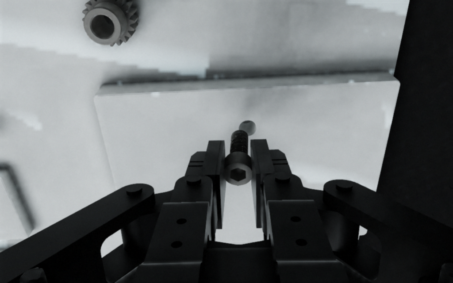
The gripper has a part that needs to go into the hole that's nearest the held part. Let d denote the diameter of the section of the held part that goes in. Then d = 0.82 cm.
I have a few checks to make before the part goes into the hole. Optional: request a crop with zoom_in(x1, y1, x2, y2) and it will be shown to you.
zoom_in(180, 100, 280, 200)
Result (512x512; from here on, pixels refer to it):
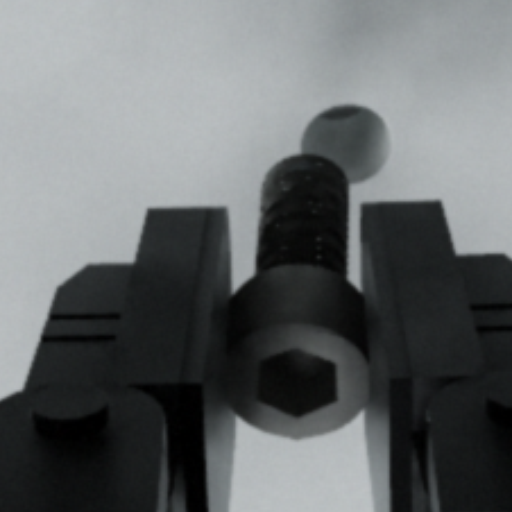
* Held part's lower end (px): (305, 186)
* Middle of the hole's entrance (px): (346, 145)
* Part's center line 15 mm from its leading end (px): (300, 284)
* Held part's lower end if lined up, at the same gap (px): (357, 205)
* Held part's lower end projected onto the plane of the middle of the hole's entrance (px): (297, 126)
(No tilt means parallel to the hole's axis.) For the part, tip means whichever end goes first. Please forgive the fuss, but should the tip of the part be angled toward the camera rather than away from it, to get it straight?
No
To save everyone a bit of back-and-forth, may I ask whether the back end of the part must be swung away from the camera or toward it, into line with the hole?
Toward
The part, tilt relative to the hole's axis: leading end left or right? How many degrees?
5.8° right
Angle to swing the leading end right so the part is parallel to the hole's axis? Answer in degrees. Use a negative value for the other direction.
-5.8
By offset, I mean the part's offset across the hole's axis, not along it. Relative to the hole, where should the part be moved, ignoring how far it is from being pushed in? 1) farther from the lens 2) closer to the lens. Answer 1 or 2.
1
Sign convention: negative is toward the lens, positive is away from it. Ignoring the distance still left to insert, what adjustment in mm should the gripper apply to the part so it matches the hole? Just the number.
3.0
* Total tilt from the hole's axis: 7.0°
